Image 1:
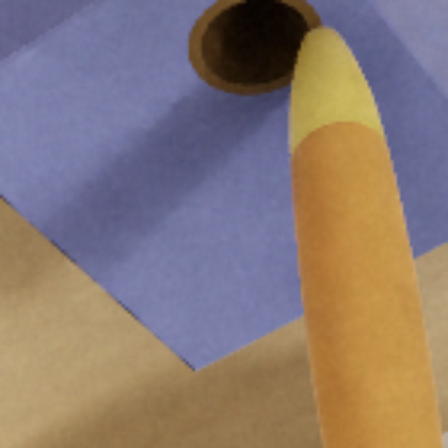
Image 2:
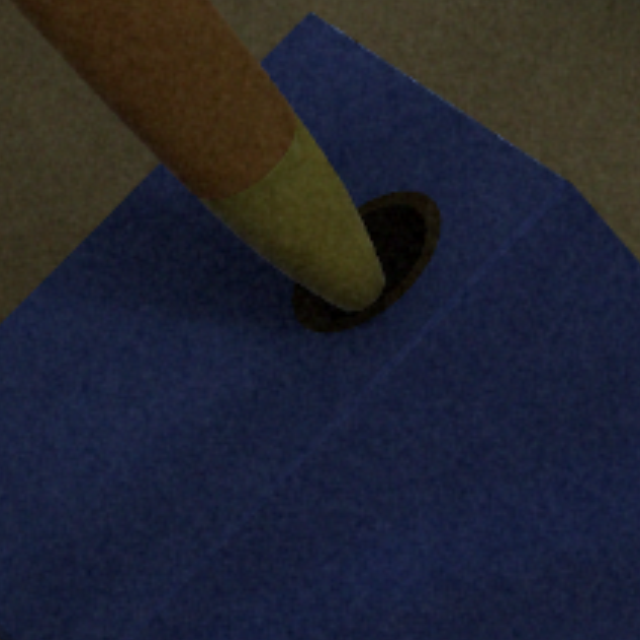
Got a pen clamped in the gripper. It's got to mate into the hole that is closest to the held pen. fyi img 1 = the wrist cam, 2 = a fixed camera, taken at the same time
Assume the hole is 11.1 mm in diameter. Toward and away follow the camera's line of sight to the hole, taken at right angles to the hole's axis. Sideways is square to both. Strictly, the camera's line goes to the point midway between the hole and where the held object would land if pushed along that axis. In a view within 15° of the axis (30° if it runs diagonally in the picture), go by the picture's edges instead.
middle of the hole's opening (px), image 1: (255, 42)
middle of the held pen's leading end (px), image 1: (321, 41)
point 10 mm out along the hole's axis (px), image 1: (265, 115)
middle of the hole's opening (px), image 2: (366, 261)
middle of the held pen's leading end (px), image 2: (364, 293)
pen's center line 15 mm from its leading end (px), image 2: (251, 161)
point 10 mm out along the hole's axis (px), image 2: (290, 178)
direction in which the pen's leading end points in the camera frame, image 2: [0.49, 0.67, 0.57]
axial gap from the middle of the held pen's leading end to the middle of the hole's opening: 2 mm
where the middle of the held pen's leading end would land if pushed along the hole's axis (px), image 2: (380, 310)
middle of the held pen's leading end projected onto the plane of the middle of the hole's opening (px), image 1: (318, 26)
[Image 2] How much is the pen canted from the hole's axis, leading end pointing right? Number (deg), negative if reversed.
-2
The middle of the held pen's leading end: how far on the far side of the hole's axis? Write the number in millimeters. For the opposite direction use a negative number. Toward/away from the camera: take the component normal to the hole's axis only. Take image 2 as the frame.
-6
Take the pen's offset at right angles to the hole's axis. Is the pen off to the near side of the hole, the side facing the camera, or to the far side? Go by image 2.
near
